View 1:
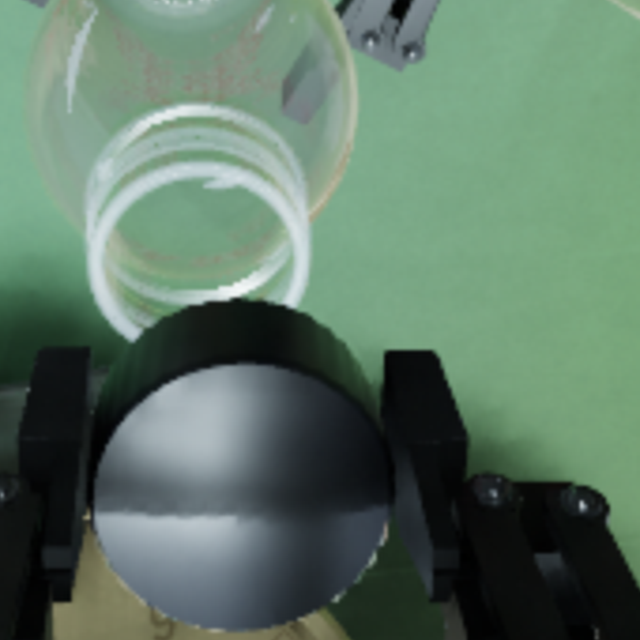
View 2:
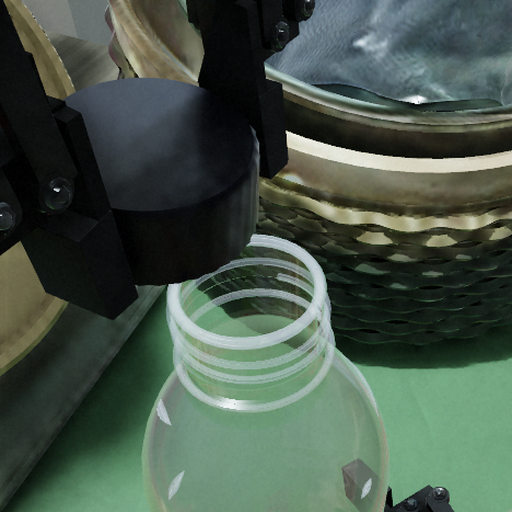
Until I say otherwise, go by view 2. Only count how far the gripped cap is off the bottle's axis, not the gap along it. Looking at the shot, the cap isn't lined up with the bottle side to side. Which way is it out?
Left
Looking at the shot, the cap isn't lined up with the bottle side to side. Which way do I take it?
Right
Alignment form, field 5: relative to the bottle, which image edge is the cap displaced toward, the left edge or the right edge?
Left edge
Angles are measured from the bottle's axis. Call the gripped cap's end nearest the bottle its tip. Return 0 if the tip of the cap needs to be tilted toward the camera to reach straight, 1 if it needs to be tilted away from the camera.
0
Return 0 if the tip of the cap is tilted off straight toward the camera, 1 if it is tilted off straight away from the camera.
1
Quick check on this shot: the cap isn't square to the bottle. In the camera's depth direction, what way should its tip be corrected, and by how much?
Toward the camera, 4°
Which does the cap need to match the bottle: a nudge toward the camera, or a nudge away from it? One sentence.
It needs a nudge toward the camera.
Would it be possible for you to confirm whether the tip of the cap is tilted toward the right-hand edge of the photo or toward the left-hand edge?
It is tilted toward the left-hand edge.
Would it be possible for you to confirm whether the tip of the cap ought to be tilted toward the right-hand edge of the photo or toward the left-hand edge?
It ought to be tilted toward the right-hand edge.
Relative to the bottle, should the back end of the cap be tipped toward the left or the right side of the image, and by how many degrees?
Toward the left side, 5 degrees
